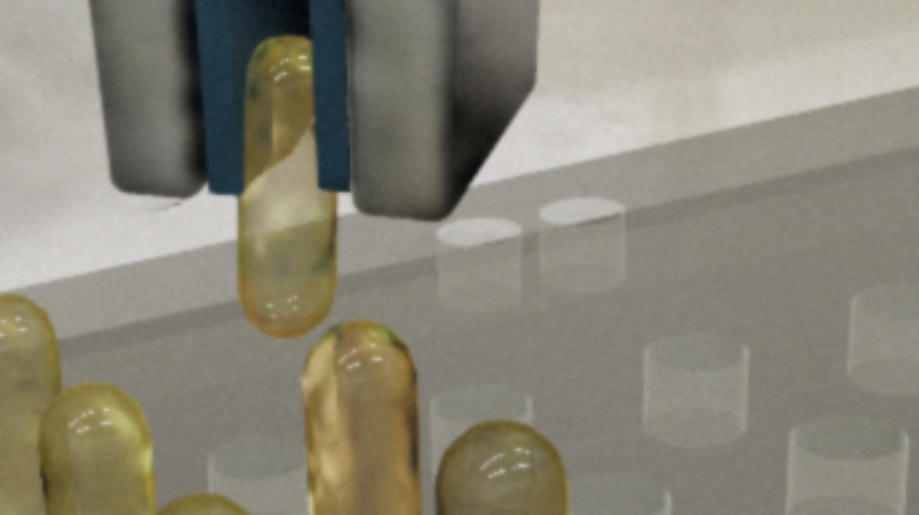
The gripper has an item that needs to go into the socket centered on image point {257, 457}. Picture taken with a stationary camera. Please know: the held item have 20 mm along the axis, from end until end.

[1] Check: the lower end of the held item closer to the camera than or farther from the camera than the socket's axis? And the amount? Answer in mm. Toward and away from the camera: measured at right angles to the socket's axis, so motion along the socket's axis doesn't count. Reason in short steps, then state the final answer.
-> Lower end at (286, 335), socket at (257, 457)
Gap along the axis ≈ 6.2 mm
Pushed straight in, it lands at (291, 422)
Its miss has a component of 32.5 px farther from the camera
Scale that way ≈ 6.59 px/mm
Offset = 32.5 / 6.59 = 4.9 mm
So: farther, 4.9 mm
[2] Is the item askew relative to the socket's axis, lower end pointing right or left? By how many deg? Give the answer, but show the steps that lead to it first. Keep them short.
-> Lower end at (286, 335)
10 mm back along its center line: (287, 186)
If it were straight, that would be at (276, 187)
The difference has a component of 10.3 px right
At about 16.48 px/mm, that's 10.3 / 16.48 = 0.6 mm
Its back end leans asin(0.6 / 10) = 3° that way, so its lower end points left
So: left, 3 degrees
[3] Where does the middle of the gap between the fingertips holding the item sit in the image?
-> (324, 130)
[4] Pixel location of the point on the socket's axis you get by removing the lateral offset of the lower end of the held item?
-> (251, 368)
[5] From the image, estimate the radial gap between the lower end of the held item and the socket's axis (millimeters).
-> 5.4 mm
